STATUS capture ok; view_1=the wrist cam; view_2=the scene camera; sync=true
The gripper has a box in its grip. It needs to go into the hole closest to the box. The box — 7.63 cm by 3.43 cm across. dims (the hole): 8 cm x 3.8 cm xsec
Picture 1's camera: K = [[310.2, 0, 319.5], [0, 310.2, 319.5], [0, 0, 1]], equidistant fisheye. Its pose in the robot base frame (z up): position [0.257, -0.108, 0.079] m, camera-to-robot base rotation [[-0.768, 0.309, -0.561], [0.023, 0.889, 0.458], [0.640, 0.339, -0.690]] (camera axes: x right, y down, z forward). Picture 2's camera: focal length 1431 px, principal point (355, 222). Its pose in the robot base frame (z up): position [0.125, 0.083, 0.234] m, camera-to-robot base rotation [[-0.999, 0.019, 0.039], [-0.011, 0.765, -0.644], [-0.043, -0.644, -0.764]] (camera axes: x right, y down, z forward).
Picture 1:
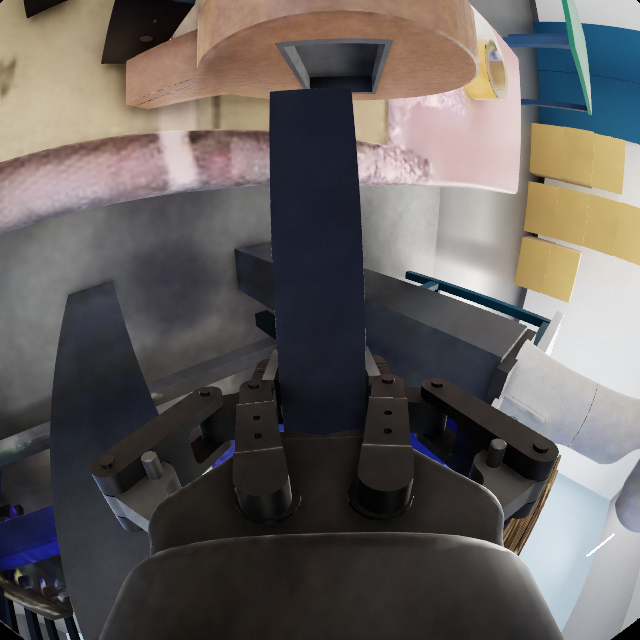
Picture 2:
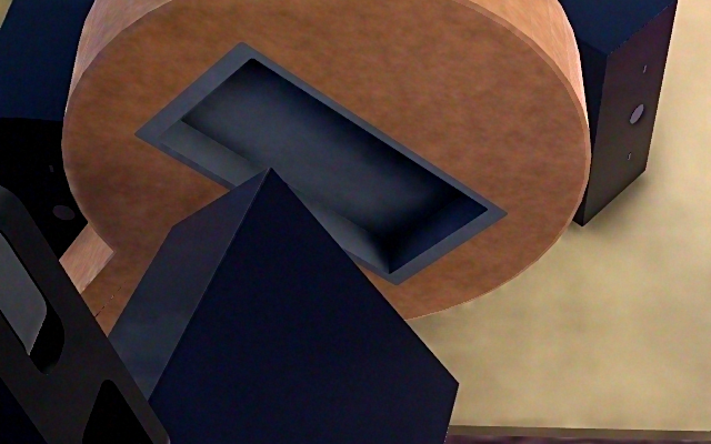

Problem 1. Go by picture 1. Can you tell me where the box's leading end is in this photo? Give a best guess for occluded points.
(311, 127)
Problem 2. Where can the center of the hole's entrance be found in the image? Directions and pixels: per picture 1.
(338, 73)
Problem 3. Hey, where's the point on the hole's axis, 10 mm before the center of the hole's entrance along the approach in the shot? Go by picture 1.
(338, 90)
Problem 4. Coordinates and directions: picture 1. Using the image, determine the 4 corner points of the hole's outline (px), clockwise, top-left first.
(283, 47), (385, 44), (372, 92), (309, 92)
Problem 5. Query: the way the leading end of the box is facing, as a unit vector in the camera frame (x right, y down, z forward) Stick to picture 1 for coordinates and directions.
[-0.04, -0.99, -0.13]
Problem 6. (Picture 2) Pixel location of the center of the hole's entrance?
(326, 175)
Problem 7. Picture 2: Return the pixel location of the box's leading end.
(317, 305)
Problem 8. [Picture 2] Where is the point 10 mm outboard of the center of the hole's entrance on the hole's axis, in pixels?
(325, 204)
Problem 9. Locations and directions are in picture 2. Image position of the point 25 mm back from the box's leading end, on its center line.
(292, 368)
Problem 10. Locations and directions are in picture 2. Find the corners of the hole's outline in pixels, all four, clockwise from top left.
(155, 139), (251, 57), (489, 209), (389, 274)
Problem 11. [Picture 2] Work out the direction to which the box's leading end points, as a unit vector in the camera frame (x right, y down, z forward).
[0.22, -0.55, 0.81]
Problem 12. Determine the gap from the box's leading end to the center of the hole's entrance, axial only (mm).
27.7
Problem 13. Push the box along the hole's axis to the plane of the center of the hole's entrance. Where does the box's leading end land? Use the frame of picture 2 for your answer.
(320, 222)
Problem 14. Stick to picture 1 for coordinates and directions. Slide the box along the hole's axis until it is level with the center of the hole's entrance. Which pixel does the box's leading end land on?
(310, 80)
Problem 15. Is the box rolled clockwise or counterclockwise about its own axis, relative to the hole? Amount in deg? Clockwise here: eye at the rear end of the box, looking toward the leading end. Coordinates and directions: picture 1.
7° clockwise
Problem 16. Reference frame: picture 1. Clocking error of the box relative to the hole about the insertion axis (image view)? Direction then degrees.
CW 7 deg
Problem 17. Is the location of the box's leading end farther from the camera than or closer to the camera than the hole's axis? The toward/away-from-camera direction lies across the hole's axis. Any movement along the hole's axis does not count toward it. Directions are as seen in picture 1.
farther
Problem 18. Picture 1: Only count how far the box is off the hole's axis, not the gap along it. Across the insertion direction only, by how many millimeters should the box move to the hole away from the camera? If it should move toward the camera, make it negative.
-12.3 mm
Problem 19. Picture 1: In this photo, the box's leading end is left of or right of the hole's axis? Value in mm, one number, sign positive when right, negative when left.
-14.2
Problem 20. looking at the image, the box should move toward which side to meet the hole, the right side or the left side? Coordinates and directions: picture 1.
the right side
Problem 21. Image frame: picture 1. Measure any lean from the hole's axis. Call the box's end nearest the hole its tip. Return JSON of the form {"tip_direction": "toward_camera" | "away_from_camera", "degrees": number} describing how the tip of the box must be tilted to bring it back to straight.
{"tip_direction": "toward_camera", "degrees": 20}
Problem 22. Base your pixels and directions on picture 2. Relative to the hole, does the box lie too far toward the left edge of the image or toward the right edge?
It lies too far toward the left edge.
